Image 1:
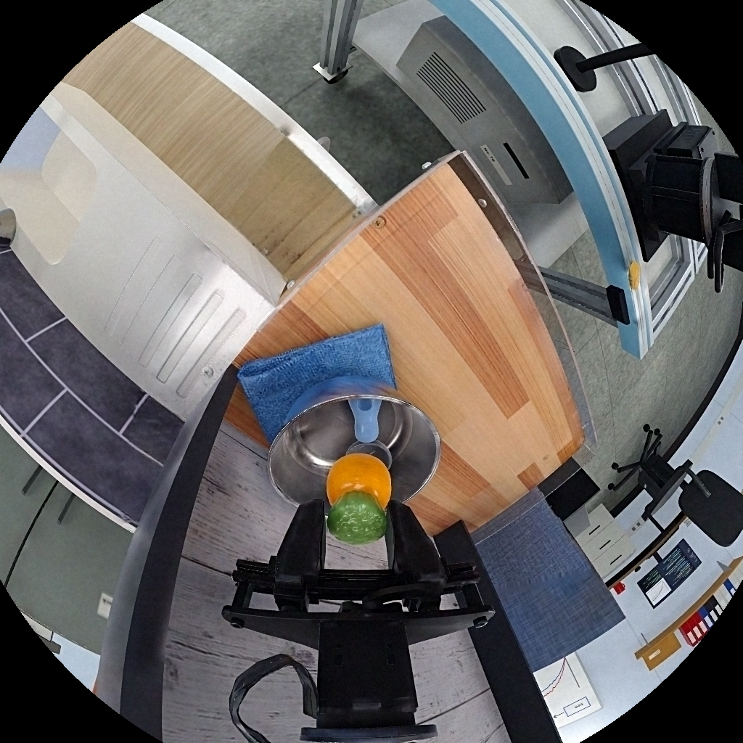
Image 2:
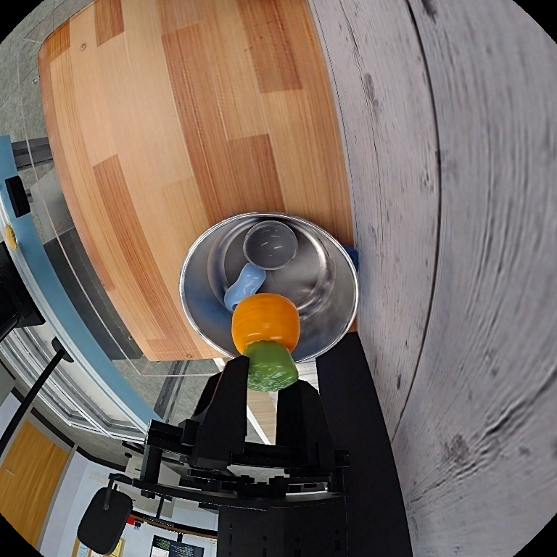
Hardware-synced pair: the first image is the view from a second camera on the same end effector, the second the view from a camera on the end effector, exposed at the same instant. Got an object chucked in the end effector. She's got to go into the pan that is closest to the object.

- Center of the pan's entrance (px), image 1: (358, 469)
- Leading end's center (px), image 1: (359, 475)
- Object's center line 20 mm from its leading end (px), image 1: (358, 495)
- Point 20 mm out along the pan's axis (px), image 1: (363, 492)
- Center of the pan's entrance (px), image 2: (267, 304)
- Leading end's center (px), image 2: (265, 311)
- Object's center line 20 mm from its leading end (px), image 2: (265, 339)
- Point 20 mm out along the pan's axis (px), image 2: (265, 325)
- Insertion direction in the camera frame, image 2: [0.02, -0.49, 0.87]
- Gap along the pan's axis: 5.9 mm
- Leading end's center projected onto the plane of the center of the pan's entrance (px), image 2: (266, 305)
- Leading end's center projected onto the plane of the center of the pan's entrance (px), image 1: (357, 468)

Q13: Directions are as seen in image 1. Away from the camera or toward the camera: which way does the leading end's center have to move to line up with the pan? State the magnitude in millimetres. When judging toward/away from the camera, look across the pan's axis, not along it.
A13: Away, 1.0 mm

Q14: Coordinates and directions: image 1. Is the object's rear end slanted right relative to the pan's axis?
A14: No

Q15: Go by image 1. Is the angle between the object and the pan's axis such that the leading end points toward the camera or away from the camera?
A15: Away

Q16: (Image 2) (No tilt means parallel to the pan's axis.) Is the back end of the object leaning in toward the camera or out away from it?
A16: away

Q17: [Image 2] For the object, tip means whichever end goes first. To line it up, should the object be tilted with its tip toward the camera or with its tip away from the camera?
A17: Tilt it 13.1° with its tip away from the camera.
